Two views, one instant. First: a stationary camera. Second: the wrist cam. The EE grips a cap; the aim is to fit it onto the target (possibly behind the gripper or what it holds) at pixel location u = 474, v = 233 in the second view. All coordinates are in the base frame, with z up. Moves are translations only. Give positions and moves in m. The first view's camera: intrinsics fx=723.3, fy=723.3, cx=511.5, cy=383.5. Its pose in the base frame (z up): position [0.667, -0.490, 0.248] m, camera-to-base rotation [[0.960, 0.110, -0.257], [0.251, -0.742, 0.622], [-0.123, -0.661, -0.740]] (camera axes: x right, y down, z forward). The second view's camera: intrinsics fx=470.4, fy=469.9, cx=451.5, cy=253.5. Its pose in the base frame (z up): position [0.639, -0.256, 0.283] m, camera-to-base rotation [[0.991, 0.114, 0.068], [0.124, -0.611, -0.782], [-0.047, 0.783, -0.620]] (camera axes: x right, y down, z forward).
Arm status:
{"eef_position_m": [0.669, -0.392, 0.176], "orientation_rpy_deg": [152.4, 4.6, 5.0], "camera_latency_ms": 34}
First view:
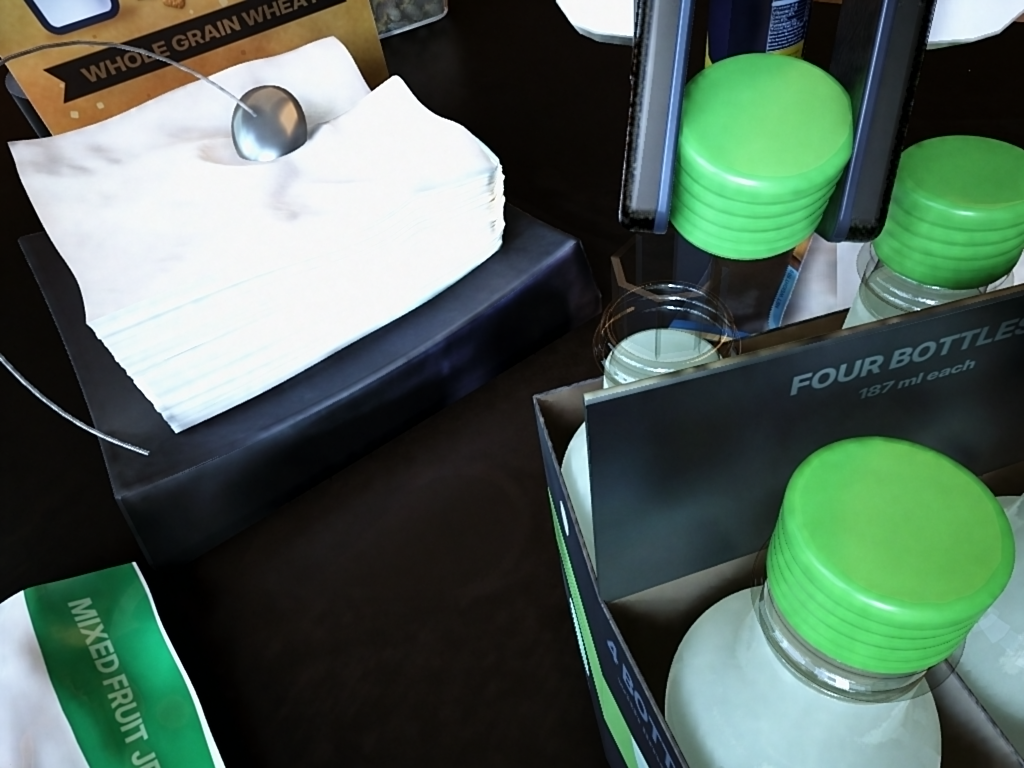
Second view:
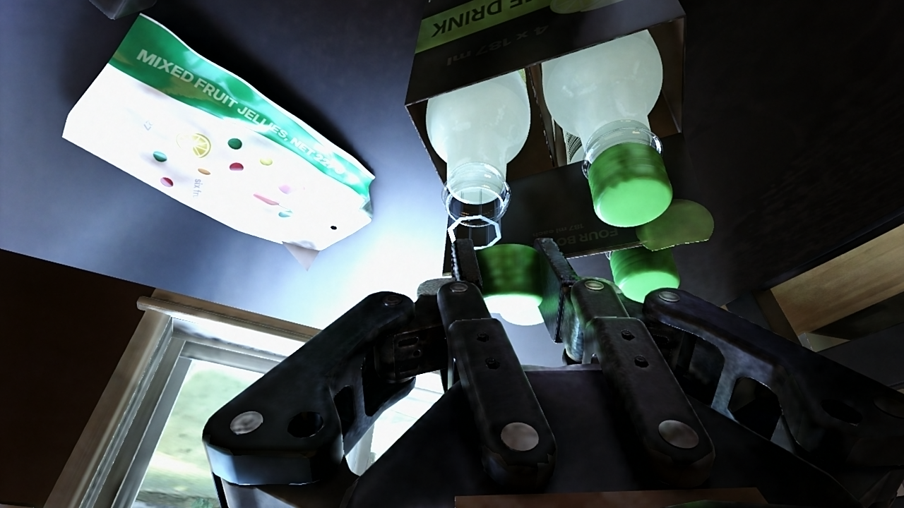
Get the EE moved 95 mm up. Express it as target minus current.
[0.000, 0.000, 0.095]
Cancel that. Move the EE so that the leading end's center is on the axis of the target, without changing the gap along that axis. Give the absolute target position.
[0.659, -0.395, 0.176]
